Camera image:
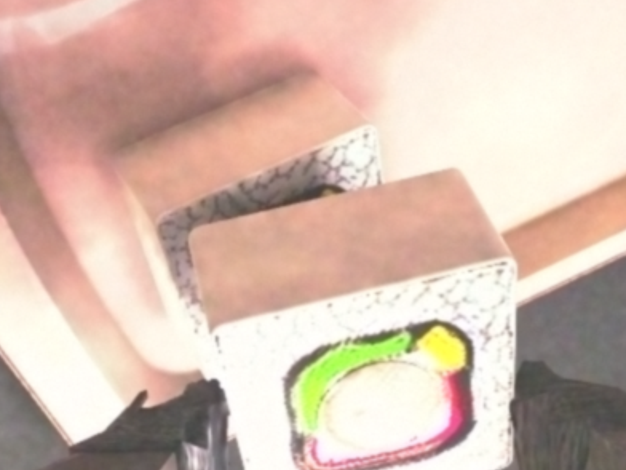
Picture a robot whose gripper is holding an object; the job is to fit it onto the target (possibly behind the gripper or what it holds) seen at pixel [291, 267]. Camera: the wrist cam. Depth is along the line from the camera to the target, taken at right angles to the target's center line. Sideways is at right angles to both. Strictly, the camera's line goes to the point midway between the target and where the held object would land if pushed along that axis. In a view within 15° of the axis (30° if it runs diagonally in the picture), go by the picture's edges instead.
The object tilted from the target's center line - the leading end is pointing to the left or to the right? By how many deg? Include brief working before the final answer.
Leading end at [339, 304]
20 mm back along its center line: [375, 400]
If it were straight, that would be at [409, 390]
The difference has a component of 32.5 px to the left
At about 7.8 px/mm, that's 32.5 / 7.8 = 4.2 mm
Its rear end leans asin(4.2 / 20) = 12° that way, so its leading end points to the right
Answer: 12° right

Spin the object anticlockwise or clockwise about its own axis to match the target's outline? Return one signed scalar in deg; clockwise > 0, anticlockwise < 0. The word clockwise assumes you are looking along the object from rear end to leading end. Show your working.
Across its leading end, its midline runs from [212, 335] to [465, 274]
Matched to the target, that would run from [213, 340] to [464, 269]
So it's rolled about 3° clockwise
Answer: -3

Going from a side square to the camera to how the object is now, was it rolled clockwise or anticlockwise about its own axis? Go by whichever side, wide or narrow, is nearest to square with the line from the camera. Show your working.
Across its leading end, its midline runs from [212, 335] to [465, 274]
Square to the camera, that would run from [218, 351] to [462, 257]
So it's rolled about 10° clockwise
Answer: clockwise

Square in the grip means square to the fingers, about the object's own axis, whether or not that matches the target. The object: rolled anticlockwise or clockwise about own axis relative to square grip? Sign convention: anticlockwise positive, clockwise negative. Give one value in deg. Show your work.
Across its leading end, its midline runs from [212, 335] to [465, 274]
Square in the fingers, that would run from [210, 324] to [464, 286]
So it's rolled about 6° anticlockwise
Answer: +6

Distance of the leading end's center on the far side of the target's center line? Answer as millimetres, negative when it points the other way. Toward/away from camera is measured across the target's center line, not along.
-6.3

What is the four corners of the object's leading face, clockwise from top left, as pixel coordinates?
[184, 225], [462, 161], [467, 370], [235, 426]

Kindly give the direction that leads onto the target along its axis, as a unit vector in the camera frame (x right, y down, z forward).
[-0.44, -0.62, 0.65]

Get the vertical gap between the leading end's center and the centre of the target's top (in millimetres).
19.2

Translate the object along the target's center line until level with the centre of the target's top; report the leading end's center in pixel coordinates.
[282, 235]
